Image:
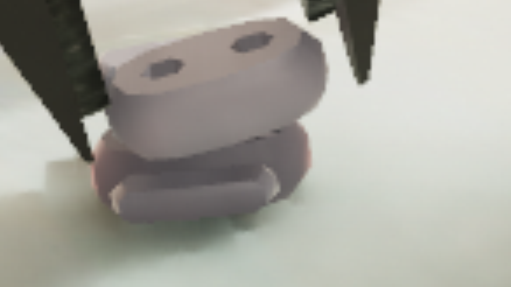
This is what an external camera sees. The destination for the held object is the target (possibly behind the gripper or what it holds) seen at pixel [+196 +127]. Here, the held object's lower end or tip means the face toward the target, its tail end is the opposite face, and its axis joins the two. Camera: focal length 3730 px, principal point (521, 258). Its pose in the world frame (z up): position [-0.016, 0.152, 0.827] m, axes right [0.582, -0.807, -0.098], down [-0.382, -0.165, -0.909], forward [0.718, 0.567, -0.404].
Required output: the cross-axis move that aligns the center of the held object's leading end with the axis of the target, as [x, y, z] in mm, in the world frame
[2.2, 6.2, 0.0]
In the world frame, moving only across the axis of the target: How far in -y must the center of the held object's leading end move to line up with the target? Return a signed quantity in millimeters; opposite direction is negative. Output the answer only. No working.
-6.2
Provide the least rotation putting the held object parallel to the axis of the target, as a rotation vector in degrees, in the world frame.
[3, 7, 0]
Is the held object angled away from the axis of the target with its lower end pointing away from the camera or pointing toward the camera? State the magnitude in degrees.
away, 3°
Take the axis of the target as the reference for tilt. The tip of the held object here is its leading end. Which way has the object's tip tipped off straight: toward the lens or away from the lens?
Away from the lens, by 3°.
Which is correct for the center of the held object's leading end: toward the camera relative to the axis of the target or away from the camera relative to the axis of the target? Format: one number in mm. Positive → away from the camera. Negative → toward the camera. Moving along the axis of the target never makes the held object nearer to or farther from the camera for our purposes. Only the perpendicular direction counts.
-5.9
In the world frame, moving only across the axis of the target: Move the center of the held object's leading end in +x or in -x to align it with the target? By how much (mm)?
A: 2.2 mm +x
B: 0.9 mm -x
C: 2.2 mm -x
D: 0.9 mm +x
A
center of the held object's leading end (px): (225, 120)
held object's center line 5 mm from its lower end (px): (213, 75)
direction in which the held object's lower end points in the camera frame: [0.21, 0.86, 0.46]
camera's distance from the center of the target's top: 37.6 cm
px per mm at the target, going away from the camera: 3.6
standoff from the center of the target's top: 2.6 mm
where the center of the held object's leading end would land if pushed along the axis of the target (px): (229, 144)
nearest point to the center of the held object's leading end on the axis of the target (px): (192, 103)
